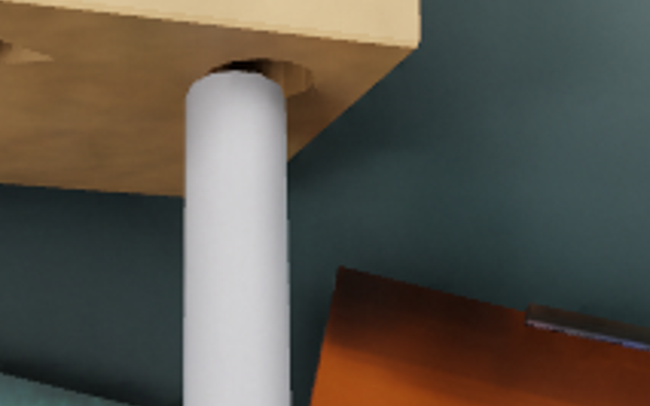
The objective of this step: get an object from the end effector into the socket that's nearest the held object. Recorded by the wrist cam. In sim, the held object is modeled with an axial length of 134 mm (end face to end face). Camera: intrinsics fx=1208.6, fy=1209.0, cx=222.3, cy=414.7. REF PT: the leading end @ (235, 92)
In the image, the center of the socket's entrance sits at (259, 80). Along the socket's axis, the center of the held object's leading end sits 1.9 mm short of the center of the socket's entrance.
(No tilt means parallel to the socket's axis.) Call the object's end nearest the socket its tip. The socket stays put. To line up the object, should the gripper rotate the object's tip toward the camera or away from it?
Rotate the tip 9° toward the camera.
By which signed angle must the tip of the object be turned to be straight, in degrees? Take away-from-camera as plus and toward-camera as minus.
-9°
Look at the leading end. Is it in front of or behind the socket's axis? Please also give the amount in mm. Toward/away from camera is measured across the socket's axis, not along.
in front, 2 mm
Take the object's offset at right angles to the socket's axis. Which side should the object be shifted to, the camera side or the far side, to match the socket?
The far side, 2 mm.
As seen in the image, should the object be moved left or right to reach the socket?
Right
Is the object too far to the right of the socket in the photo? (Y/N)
N
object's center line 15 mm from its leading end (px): (236, 232)
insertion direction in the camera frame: [0.00, -1.00, 0.09]
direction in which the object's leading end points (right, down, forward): [0.00, -0.97, 0.23]
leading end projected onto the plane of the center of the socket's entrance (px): (235, 73)
